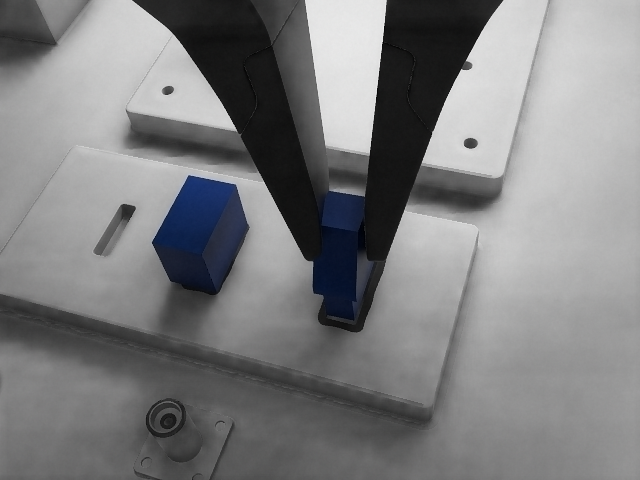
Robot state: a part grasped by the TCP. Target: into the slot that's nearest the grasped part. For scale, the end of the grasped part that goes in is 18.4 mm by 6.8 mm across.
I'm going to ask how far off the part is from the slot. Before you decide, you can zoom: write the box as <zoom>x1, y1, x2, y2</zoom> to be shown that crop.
<zoom>240, 160, 460, 380</zoom>
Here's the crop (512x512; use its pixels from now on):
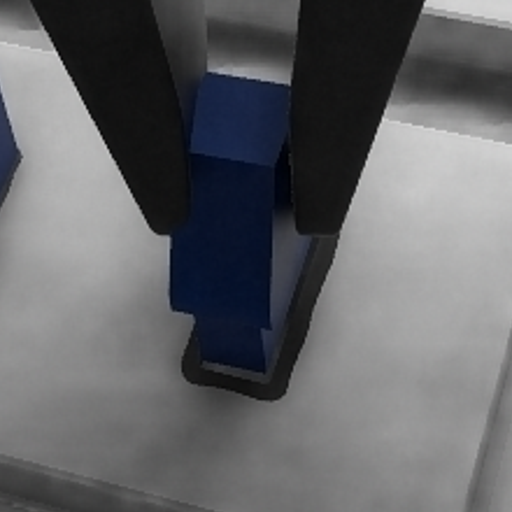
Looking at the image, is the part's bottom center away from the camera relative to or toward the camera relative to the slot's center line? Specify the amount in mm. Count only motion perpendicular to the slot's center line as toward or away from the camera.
0 mm
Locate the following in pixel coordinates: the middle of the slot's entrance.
(262, 295)
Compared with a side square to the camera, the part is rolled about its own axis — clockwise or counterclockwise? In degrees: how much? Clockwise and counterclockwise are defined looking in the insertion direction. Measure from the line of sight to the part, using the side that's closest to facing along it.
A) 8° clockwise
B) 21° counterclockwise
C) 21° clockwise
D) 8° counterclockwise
C
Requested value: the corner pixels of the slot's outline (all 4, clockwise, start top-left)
(255, 211), (324, 226), (269, 385), (197, 367)
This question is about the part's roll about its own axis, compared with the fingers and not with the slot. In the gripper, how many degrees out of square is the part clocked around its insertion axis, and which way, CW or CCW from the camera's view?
12° CW
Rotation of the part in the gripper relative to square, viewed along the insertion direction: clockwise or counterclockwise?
Clockwise
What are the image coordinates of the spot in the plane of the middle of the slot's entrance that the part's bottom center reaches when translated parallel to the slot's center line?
(259, 297)
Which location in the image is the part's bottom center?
(259, 293)
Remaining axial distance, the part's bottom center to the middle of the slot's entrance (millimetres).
1 mm
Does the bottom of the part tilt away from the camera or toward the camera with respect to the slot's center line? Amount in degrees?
toward, 4°
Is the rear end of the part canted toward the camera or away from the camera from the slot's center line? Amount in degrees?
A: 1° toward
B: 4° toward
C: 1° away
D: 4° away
D
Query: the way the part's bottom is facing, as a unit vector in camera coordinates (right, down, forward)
[0.10, 0.64, 0.76]
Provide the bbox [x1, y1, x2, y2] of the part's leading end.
[200, 217, 315, 374]
